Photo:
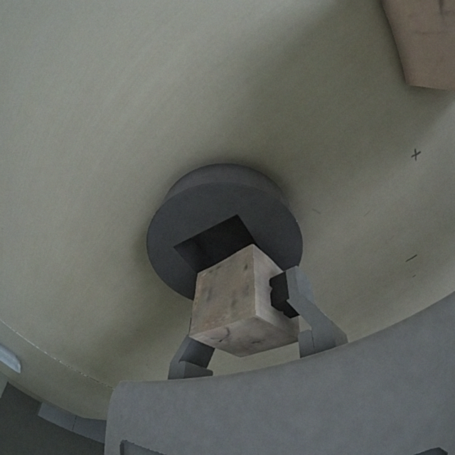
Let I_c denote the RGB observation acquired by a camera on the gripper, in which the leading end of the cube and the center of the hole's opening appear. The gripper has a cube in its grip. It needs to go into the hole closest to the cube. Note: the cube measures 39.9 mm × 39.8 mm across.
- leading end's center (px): [246, 276]
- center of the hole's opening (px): [223, 257]
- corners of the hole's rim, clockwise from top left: [172, 246], [237, 213], [272, 267], [213, 291]
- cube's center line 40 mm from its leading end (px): [246, 340]
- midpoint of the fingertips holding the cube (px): [246, 294]
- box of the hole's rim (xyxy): [172, 213, 272, 291]
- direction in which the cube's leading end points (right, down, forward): [0.04, -0.66, 0.75]
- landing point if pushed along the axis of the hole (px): [245, 267]
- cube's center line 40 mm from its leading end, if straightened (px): [248, 335]
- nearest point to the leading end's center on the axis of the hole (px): [223, 267]
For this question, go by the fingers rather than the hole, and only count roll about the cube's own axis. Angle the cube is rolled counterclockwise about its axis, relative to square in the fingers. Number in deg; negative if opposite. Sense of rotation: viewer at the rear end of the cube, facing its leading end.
1
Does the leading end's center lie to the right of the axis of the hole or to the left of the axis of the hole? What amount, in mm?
right, 13.0 mm
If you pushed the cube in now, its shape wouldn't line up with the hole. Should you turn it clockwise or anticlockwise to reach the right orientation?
Turn it clockwise.
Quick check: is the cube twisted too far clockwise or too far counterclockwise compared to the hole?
counterclockwise
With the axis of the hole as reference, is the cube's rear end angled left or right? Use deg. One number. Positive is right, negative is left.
-1
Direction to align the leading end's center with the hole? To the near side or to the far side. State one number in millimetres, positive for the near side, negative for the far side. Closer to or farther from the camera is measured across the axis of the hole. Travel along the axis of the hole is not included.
7.4
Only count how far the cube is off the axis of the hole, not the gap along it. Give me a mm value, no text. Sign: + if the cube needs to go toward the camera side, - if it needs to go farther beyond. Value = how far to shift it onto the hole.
7.4
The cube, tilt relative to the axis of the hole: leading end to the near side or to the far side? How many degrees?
near side, 8°
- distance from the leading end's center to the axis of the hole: 15.0 mm
